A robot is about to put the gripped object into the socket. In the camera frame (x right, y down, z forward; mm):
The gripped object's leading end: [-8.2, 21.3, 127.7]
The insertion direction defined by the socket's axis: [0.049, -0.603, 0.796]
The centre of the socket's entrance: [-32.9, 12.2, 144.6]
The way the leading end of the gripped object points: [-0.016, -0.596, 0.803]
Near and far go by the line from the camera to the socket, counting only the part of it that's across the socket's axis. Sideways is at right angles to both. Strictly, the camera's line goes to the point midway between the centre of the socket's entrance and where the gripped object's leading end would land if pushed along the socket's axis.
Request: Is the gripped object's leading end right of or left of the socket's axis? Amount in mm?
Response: Right, 23.9 mm
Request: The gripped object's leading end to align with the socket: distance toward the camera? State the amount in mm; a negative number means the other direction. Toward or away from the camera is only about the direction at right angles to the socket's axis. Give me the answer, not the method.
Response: -9.4
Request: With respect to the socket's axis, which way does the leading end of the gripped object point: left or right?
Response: Left
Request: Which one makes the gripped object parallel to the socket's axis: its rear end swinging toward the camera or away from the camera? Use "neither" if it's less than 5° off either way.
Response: neither
